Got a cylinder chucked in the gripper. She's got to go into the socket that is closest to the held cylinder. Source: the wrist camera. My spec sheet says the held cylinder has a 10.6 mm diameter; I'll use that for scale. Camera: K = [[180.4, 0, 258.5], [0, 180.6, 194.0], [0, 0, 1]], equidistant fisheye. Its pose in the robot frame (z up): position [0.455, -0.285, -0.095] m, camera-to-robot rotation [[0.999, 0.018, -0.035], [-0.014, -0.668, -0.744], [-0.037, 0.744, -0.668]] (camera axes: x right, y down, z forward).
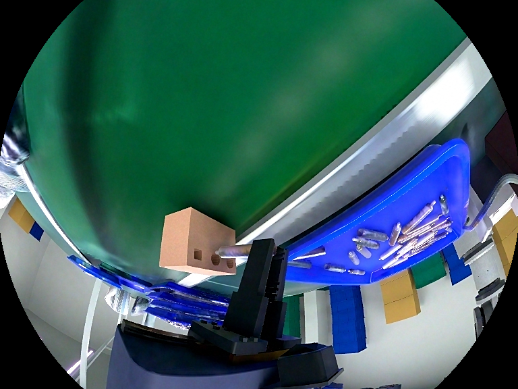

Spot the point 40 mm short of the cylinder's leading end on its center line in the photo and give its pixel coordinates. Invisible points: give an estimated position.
(246, 250)
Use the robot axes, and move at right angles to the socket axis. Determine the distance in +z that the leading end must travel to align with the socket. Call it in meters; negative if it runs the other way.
0.0064
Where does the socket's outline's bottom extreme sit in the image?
(216, 265)
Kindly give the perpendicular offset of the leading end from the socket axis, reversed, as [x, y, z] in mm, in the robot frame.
[0.5, -1.0, 6.4]
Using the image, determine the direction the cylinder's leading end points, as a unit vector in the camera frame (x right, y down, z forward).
[-0.77, 0.25, 0.59]
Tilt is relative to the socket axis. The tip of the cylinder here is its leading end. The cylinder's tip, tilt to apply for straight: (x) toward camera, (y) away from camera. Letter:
x
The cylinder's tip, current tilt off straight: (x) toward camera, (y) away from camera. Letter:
y
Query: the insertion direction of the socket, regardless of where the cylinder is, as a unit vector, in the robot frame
[-0.90, -0.43, 0.00]
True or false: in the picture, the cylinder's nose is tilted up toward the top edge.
True
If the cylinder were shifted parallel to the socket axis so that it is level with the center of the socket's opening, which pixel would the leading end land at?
(215, 252)
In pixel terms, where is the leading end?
(216, 252)
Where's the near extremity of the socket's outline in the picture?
(211, 259)
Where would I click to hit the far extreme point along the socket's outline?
(219, 258)
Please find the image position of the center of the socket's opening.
(215, 259)
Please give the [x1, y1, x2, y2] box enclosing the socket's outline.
[211, 252, 219, 265]
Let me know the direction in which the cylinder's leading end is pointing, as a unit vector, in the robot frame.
[-0.78, -0.60, -0.17]
